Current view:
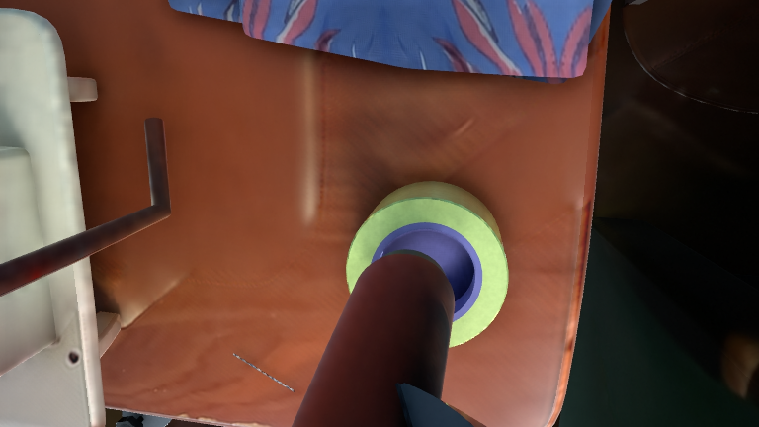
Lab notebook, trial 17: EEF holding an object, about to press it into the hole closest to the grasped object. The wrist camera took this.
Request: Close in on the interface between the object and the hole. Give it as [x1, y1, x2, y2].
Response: [250, 70, 600, 420]
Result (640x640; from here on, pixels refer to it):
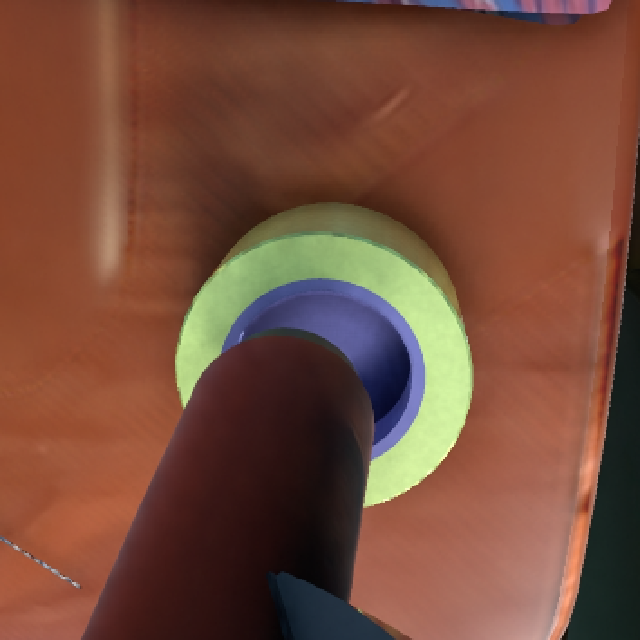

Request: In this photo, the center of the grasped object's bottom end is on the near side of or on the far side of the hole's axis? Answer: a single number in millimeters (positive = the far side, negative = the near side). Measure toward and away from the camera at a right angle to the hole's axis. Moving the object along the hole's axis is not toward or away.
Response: 2

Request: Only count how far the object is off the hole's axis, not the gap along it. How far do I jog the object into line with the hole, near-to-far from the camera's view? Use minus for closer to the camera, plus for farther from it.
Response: -2 mm

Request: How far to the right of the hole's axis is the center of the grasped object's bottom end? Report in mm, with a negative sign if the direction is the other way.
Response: -5

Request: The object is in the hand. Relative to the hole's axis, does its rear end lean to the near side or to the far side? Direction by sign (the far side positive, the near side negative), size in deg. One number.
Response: -1.3

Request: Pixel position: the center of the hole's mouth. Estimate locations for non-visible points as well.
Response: (320, 377)

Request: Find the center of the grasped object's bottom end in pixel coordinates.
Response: (287, 401)

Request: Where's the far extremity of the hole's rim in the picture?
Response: (299, 457)

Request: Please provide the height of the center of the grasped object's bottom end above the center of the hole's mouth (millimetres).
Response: 12

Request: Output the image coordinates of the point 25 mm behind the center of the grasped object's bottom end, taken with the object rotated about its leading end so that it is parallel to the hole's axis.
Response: (271, 454)

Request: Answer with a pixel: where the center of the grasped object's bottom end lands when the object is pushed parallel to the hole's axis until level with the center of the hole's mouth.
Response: (293, 380)
